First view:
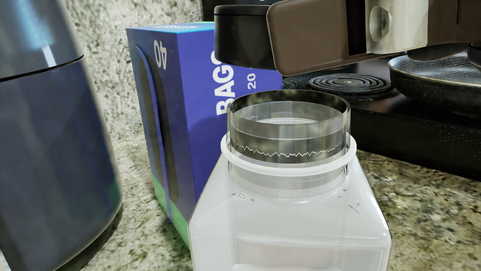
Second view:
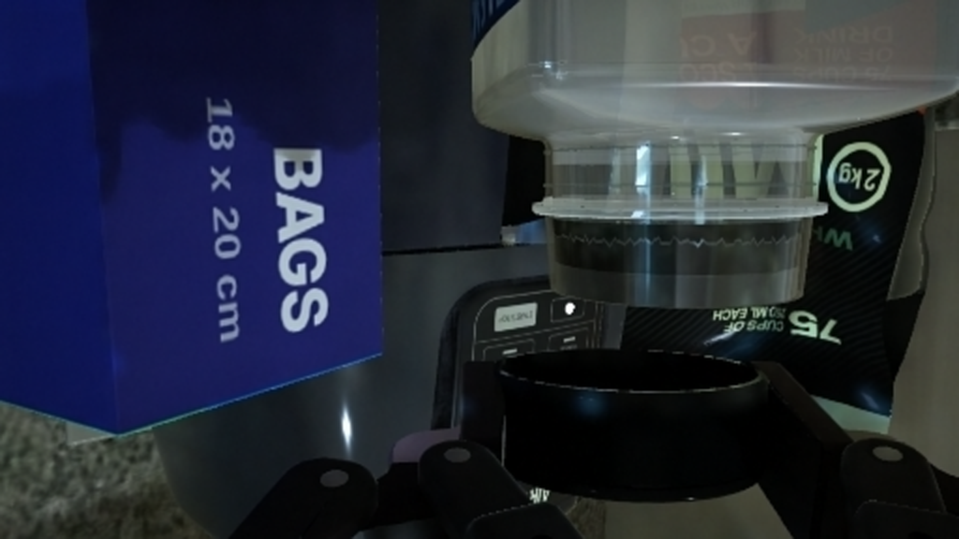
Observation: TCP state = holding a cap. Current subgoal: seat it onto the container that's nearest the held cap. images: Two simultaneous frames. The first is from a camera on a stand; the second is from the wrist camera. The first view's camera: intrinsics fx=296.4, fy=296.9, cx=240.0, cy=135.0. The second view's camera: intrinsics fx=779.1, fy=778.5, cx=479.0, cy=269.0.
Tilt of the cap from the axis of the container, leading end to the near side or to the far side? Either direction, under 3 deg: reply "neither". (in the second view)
Far side
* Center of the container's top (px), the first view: [286, 104]
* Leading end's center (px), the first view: [281, 59]
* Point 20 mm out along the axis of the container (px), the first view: [287, 52]
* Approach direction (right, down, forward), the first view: [0.05, 0.92, 0.39]
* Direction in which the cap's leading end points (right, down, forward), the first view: [-0.03, 0.93, 0.38]
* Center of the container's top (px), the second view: [672, 288]
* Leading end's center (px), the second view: [624, 366]
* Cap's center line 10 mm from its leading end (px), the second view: [624, 415]
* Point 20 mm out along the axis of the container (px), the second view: [670, 386]
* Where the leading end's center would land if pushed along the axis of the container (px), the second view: [625, 287]
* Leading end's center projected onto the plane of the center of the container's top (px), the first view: [281, 98]
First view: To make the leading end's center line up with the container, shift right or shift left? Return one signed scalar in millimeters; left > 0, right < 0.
-2.4
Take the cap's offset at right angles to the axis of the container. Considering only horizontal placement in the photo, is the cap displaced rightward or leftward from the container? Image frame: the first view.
It's displaced leftward.
